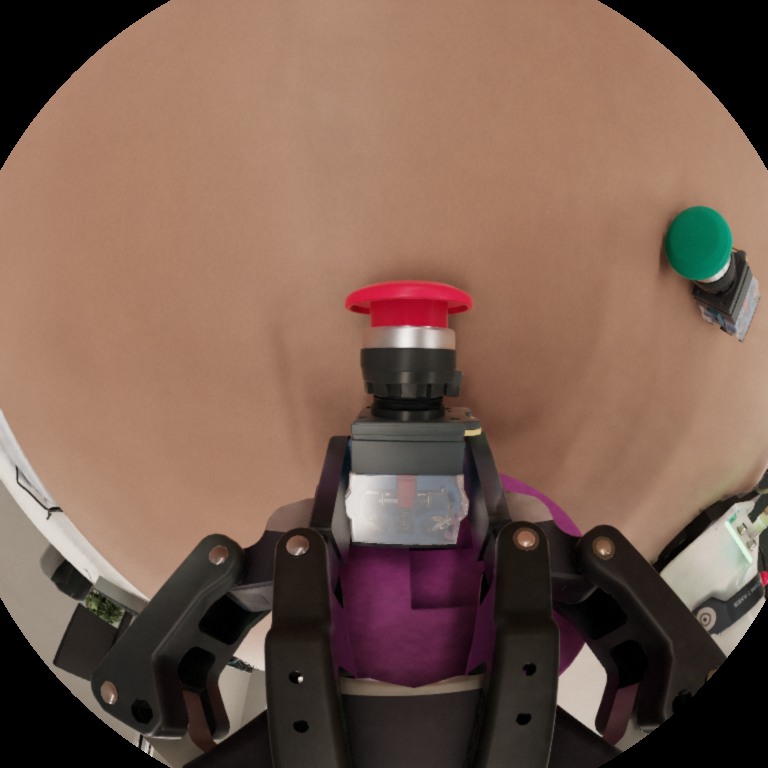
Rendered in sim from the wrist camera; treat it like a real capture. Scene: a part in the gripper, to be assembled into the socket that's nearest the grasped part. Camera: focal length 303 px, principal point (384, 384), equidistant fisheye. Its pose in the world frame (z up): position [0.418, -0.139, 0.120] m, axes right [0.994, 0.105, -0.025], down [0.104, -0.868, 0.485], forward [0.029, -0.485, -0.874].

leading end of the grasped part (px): (404, 527)
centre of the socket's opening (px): (466, 566)
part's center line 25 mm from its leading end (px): (406, 462)
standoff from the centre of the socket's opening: 6.5 mm
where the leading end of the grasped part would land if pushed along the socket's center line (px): (403, 537)

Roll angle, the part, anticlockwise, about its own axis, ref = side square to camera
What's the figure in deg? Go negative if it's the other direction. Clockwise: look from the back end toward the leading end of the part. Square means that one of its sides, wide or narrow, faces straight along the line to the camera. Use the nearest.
1

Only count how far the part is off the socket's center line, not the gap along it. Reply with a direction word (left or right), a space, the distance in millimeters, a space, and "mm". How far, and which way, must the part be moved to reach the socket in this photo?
right 24.6 mm

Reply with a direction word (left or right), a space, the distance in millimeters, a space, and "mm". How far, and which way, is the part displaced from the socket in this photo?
left 24.6 mm

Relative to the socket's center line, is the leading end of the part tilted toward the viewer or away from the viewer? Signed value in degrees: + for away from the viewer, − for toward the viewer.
-23

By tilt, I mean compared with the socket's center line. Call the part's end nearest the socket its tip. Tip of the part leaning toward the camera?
Yes

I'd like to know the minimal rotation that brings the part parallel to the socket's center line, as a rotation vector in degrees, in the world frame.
[24, 2, -1]

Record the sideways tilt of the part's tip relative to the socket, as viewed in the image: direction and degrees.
Right, 8°

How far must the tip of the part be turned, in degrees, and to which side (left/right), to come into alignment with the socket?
8 degrees, left

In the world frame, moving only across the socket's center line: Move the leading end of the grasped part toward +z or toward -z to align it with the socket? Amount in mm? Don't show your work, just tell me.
13.3 mm +z

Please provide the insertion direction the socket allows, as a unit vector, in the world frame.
[0.09, -1.00, 0.00]

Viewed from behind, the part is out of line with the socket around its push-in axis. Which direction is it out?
Clockwise

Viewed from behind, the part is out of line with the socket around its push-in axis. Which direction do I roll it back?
Counterclockwise

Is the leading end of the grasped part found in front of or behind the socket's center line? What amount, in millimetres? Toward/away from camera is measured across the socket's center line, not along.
6.1 mm behind

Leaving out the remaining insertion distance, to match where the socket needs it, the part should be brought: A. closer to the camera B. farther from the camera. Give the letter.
A

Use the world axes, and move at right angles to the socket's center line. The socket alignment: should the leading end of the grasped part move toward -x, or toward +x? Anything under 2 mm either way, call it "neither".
+x
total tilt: 24 degrees
